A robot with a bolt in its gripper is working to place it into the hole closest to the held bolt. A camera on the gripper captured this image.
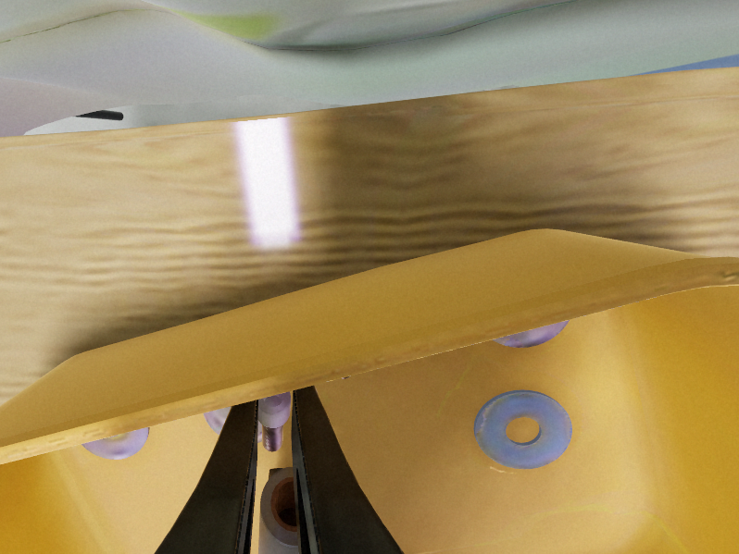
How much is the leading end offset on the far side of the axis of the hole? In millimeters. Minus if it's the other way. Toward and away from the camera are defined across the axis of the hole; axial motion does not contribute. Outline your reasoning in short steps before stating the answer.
Leading end at (272, 441), hole at (294, 502)
Gap along the axis ≈ 12.3 mm
Pushed straight in, it lands at (271, 467)
Its miss has a component of 32.1 px further from the camera
Scale that way ≈ 3.77 px/mm
Offset = 32.1 / 3.77 = 8.5 mm
Final answer: 8.5

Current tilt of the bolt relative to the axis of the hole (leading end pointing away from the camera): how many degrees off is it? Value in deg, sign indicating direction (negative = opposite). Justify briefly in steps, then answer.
Leading end at (272, 441)
20 mm back along its center line: (273, 402)
If it were straight, that would be at (275, 393)
The difference has a component of 8.8 px nearer to the camera
At about 3.29 px/mm, that's 8.8 / 3.29 = 2.7 mm
Its rear end leans asin(2.7 / 20) = 8° that way, so its leading end points further from the camera
Final answer: 8

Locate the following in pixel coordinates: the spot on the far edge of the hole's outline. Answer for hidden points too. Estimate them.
(295, 481)

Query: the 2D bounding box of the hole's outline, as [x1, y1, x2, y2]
[275, 481, 313, 526]

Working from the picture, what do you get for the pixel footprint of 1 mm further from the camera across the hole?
4.1

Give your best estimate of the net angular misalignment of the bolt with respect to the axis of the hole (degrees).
8°
